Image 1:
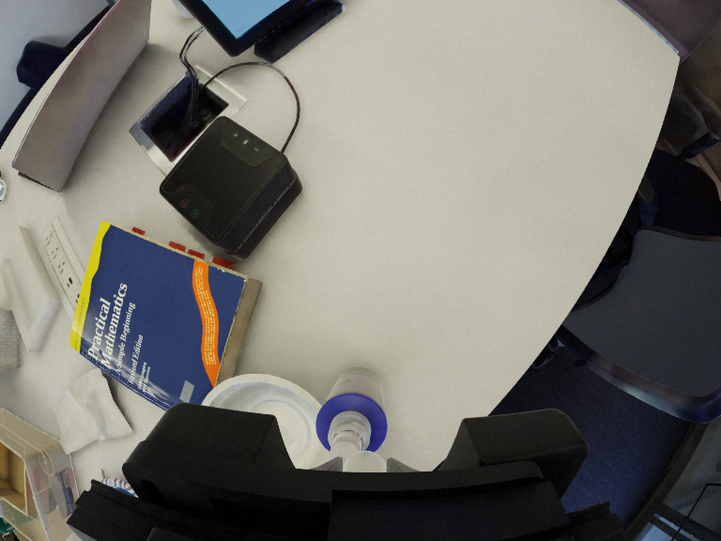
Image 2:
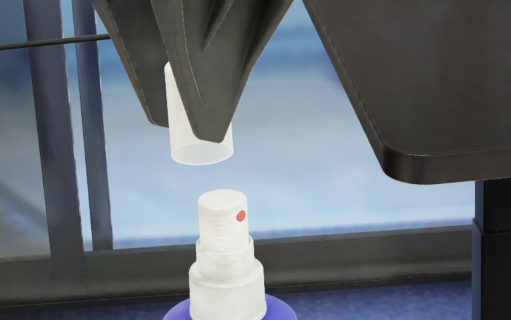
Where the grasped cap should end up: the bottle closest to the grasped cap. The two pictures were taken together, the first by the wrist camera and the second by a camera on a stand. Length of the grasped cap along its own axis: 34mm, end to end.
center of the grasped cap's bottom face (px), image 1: (364,469)
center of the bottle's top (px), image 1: (345,455)
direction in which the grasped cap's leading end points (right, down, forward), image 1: [0.02, 0.16, 0.99]
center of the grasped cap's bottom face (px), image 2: (202,153)
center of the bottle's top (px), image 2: (222,198)
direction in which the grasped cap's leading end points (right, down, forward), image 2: [0.06, 0.92, 0.38]
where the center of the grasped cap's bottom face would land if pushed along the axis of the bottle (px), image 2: (204,188)
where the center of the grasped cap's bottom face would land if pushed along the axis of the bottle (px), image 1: (365,459)
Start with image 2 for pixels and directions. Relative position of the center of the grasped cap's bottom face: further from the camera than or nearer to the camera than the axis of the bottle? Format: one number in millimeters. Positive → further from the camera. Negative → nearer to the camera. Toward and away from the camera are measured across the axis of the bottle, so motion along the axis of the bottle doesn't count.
9.7
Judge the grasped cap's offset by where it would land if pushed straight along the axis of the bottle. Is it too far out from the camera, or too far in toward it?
Too far out from the camera, 9.7 mm.
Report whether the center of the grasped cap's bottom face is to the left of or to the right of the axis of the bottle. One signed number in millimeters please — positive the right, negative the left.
-6.0
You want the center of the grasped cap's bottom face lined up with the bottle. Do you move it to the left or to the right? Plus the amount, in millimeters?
6.0 mm right
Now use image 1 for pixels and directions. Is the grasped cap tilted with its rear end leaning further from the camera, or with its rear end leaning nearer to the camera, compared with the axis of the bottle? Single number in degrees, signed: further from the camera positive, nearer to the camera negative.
-0.4
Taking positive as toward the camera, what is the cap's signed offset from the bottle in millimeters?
-0.9 mm
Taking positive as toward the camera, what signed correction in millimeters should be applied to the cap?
+0.9 mm
